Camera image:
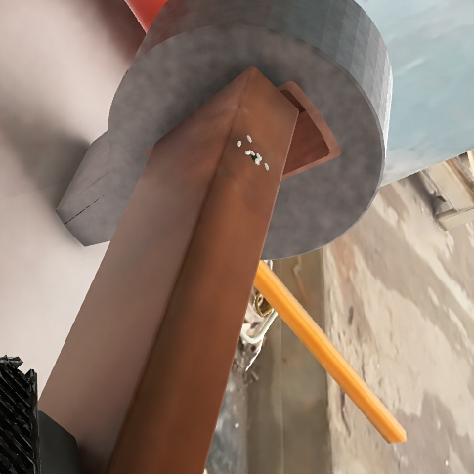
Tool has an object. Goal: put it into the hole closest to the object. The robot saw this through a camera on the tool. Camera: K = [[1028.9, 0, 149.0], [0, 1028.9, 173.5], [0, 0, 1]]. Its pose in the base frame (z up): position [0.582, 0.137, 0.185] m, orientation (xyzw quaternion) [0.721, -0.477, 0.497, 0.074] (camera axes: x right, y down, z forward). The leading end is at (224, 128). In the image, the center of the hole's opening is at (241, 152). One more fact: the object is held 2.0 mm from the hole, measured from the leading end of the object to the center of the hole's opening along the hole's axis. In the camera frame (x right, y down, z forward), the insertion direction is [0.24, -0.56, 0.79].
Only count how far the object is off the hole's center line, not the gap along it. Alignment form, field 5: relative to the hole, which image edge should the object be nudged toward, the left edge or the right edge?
Right edge

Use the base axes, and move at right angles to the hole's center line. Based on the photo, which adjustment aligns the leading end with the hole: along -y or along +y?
-y

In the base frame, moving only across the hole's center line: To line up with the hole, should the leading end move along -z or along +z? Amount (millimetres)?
0.9 mm -z

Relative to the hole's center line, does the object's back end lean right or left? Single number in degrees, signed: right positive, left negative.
-1

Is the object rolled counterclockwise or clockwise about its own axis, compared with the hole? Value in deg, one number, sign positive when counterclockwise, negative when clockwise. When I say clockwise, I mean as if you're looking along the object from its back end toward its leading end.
+12

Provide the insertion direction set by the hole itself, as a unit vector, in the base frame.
[0.95, -0.31, 0.00]

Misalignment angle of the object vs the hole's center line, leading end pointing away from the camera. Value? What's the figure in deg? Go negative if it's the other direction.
-1

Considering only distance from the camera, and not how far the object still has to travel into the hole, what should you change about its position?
Move it farther from the camera

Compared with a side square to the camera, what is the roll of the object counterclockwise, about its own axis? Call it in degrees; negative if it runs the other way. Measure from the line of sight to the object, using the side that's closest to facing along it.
-28

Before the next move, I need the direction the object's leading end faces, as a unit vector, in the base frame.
[0.95, -0.31, 0.02]
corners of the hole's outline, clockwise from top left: (153, 151), (289, 86), (334, 152), (199, 211)
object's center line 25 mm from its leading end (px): (205, 180)
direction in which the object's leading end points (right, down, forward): [0.25, -0.57, 0.79]
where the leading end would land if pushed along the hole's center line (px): (225, 124)
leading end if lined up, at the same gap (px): (240, 156)
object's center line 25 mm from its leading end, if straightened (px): (207, 179)
